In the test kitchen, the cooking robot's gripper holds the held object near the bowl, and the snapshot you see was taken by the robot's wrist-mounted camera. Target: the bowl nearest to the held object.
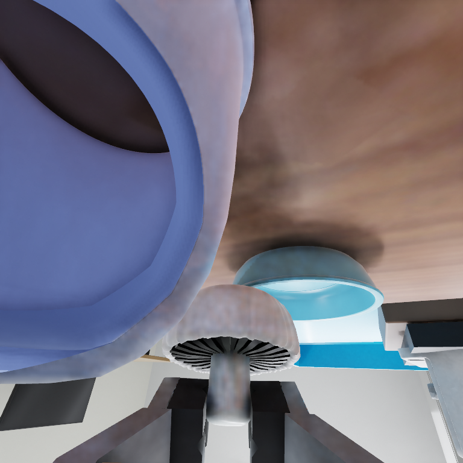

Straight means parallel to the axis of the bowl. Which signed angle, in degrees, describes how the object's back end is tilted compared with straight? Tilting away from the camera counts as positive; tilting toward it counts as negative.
-11°

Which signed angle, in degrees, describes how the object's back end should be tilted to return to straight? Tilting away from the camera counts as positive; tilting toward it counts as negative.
+11°

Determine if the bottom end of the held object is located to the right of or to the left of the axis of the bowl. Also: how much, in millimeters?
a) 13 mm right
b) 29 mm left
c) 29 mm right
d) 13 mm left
b

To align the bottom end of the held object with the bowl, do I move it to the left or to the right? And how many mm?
Right, 29 mm

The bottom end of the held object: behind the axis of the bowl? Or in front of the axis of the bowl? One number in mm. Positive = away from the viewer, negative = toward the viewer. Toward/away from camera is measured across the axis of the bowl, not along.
-30

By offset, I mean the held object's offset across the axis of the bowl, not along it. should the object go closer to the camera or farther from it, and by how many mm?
farther from the camera, 30 mm
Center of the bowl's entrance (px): (299, 306)
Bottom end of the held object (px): (232, 305)
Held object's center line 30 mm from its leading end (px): (228, 400)
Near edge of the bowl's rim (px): (307, 282)
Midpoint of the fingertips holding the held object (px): (229, 399)
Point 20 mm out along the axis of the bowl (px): (303, 351)
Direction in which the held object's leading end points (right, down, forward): [0.04, -0.73, 0.68]
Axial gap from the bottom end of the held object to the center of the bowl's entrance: 8 mm
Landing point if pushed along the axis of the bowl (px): (233, 285)
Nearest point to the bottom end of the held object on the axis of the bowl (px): (300, 323)
